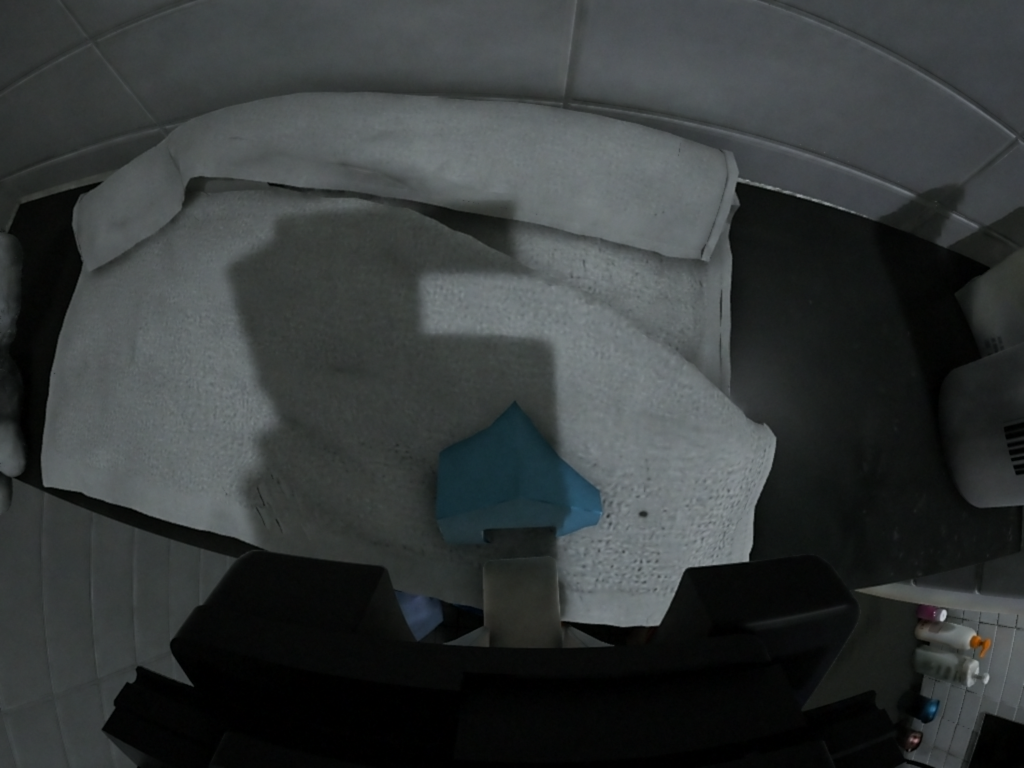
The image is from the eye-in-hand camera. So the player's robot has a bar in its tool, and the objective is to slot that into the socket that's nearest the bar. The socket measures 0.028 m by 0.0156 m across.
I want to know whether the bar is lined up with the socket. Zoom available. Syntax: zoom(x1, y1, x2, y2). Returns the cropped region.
zoom(410, 460, 610, 660)
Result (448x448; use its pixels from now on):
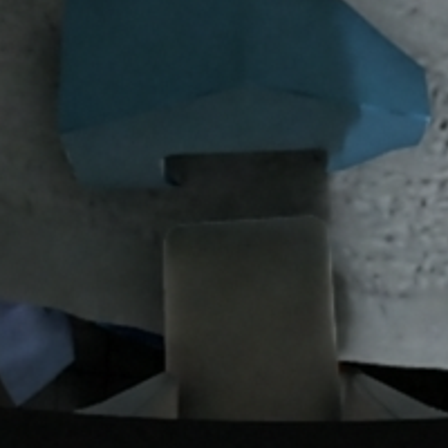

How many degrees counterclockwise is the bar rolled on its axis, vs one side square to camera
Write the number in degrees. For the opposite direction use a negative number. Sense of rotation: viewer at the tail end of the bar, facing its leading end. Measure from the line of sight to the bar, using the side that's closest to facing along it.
+6.1

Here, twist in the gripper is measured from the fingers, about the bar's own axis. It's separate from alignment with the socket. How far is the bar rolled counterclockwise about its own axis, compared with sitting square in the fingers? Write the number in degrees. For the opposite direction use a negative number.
+6.7

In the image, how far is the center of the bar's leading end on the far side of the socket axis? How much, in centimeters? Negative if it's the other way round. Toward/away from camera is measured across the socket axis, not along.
-0.33

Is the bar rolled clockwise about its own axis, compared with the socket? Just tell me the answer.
No

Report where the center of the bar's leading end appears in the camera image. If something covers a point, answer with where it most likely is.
[247, 227]

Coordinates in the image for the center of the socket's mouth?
[244, 168]

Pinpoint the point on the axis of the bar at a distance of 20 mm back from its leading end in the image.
[253, 348]

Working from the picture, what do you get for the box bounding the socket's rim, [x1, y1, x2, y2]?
[158, 147, 331, 186]

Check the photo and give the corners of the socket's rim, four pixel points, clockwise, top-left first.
[158, 154], [331, 147], [325, 180], [164, 186]

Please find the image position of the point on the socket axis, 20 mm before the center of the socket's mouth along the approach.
[249, 282]

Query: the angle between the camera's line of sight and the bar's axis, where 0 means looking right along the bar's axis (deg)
72.5

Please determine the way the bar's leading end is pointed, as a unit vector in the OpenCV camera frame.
[-0.03, -0.77, 0.63]

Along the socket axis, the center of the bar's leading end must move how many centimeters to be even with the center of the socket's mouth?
1.16 cm

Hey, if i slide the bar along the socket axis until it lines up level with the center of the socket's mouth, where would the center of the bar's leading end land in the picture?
[244, 161]

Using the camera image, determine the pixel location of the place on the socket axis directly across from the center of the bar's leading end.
[247, 233]

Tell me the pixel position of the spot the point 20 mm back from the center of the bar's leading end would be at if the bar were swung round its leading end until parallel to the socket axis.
[253, 348]
